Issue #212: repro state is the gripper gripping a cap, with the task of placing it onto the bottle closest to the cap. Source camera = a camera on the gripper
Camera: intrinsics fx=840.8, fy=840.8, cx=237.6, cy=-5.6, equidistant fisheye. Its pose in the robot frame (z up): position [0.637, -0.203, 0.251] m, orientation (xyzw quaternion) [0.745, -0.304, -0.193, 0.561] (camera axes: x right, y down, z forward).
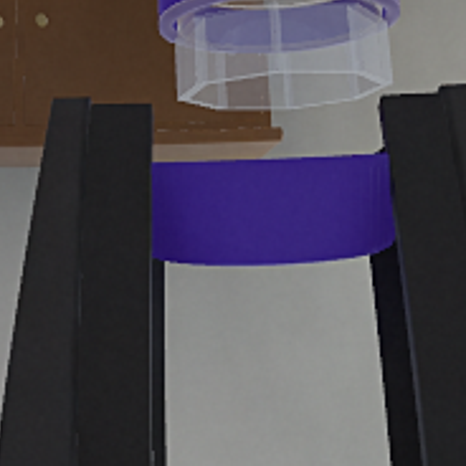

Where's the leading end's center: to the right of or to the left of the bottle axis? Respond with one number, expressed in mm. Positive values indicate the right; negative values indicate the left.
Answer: -2.8

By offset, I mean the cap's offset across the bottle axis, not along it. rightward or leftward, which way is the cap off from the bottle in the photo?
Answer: leftward

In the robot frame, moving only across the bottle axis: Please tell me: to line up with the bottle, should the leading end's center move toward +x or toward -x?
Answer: +x

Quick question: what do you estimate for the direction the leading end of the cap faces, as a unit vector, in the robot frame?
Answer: [0.08, 0.07, -0.99]

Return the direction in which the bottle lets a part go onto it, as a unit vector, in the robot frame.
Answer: [0.00, 0.00, -1.00]

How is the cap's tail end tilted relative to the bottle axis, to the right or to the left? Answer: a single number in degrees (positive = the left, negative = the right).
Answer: 1.3

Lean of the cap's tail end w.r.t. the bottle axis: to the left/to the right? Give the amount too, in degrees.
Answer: Left, 1.3°

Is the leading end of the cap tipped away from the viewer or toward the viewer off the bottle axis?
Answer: Toward

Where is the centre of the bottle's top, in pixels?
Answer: [284, 92]

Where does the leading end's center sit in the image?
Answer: [266, 158]

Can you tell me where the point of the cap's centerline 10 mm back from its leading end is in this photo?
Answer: [269, 237]

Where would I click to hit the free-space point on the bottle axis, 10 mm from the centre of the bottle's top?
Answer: [289, 170]

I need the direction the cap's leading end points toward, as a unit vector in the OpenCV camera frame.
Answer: [-0.03, -0.98, 0.20]

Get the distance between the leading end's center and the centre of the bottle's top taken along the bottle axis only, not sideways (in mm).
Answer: 8.2 mm

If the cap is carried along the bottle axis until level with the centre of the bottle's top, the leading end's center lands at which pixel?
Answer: [262, 95]

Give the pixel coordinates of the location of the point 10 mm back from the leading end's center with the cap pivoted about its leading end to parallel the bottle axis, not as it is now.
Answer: [271, 237]
